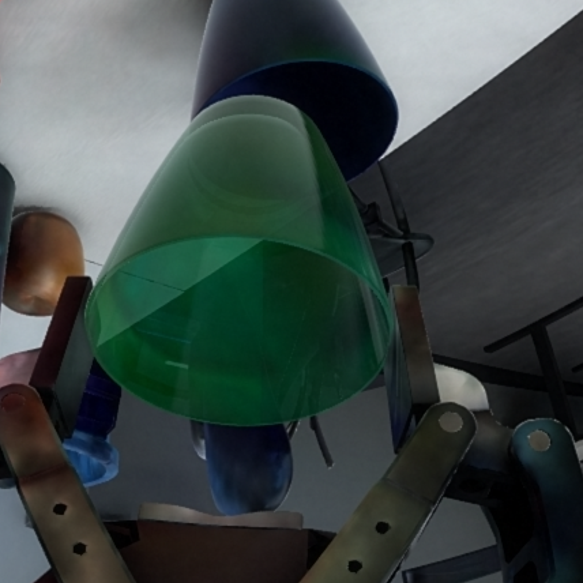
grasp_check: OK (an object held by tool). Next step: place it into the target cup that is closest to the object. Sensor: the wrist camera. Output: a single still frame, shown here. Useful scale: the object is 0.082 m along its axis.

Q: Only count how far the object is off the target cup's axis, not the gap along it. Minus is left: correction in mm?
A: 16 mm
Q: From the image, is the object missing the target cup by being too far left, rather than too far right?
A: Yes
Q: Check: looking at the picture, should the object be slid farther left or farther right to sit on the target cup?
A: Farther right
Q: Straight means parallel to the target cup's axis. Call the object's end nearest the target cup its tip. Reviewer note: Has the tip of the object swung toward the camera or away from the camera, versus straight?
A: The tip has swung 17° away from the camera.
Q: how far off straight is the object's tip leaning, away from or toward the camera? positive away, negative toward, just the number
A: +17°
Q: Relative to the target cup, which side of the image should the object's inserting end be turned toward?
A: Left
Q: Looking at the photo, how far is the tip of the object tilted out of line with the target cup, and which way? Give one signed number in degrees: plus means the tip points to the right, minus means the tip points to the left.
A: 5°
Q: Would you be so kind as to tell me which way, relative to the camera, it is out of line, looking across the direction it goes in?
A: Toward the camera
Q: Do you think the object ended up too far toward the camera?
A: Yes
